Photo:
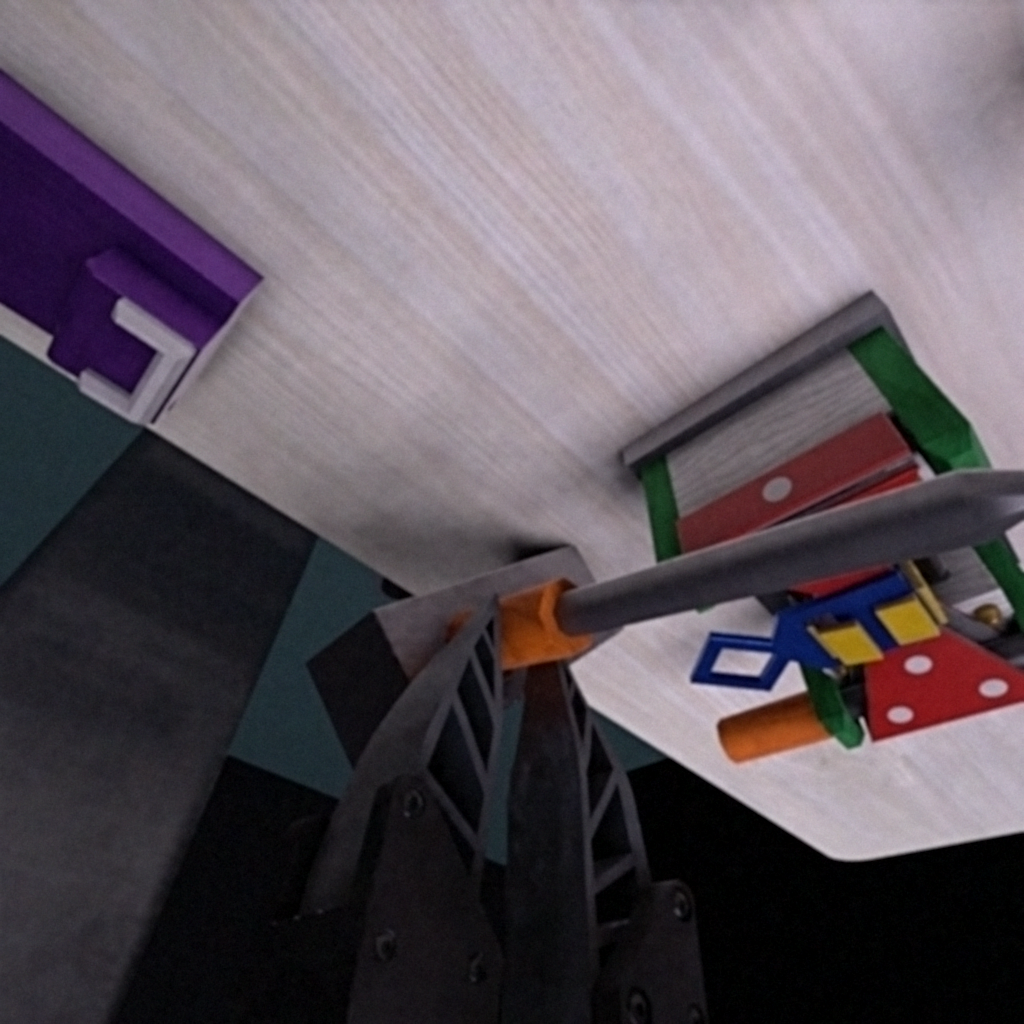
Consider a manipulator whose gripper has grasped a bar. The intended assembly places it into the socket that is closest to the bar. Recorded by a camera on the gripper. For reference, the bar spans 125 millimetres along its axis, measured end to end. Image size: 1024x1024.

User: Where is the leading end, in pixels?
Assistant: [471, 641]
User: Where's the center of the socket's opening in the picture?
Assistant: [490, 651]
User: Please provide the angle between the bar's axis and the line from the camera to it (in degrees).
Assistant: 37
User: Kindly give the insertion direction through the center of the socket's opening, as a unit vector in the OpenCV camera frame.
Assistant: [-0.67, 0.52, 0.53]
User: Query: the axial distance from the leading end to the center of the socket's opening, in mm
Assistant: 3.9
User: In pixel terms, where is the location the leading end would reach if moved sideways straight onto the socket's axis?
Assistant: [499, 646]
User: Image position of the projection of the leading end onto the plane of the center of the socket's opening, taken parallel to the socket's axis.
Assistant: [462, 647]
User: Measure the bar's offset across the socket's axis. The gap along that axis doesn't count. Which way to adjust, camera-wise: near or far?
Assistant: Far.
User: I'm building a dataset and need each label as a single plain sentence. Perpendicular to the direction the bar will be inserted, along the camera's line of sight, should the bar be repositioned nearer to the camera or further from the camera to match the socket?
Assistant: It should be repositioned further from the camera.
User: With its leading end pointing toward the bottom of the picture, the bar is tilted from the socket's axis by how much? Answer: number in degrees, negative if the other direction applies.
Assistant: -10
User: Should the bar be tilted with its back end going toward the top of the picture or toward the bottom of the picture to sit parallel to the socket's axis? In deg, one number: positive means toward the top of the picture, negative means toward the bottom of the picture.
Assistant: 10
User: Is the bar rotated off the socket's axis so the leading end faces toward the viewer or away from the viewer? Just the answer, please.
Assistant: away
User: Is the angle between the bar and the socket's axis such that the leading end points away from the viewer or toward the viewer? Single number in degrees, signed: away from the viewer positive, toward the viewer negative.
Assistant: 12
